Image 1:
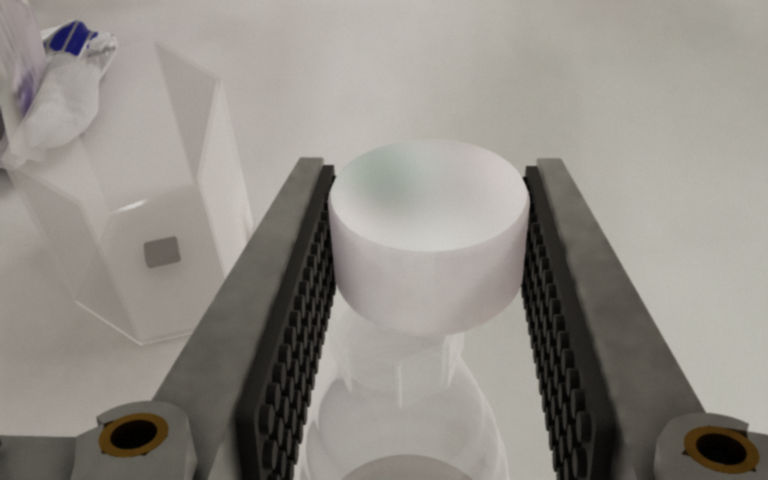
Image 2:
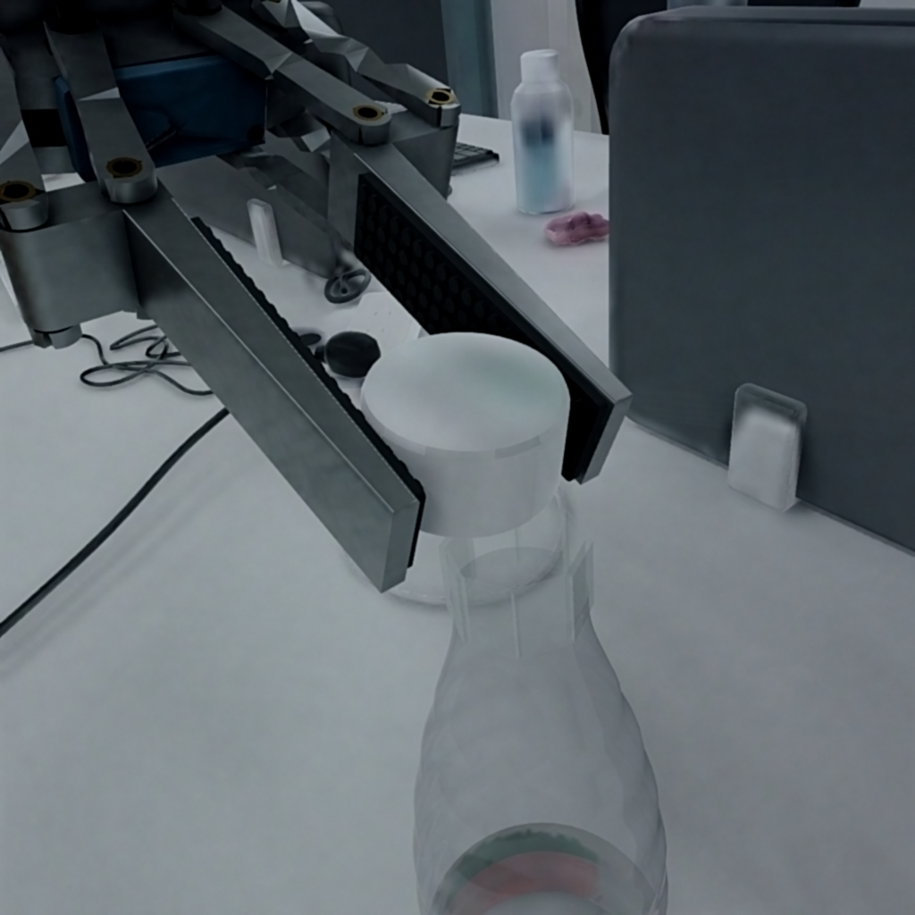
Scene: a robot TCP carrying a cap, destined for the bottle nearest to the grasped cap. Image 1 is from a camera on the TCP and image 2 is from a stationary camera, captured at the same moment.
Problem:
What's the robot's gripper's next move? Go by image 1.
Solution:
Tilt the cap's upper end 10.5° toward the viewer, pivoting on its bottom. Shift the cap 6.3 mm to the left and 4.9 mm away from the viewer. Then push it straight on.
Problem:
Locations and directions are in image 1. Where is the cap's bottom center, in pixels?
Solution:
(428, 275)
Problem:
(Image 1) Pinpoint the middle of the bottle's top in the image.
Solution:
(394, 307)
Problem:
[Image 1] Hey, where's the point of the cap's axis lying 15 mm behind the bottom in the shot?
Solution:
(428, 207)
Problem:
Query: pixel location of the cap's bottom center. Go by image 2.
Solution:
(462, 473)
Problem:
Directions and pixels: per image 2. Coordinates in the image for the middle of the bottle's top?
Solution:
(514, 542)
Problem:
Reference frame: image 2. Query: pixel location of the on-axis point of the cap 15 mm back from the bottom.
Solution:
(465, 404)
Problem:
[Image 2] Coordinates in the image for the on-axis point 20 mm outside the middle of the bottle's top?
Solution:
(507, 449)
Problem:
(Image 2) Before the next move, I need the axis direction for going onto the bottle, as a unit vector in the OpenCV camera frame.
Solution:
[0.10, 0.84, 0.54]
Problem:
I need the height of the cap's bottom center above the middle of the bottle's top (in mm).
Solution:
15.9 mm
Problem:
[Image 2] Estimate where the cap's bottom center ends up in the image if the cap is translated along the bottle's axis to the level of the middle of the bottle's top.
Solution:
(470, 546)
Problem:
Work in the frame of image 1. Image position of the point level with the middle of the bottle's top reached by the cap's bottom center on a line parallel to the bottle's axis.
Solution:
(427, 327)
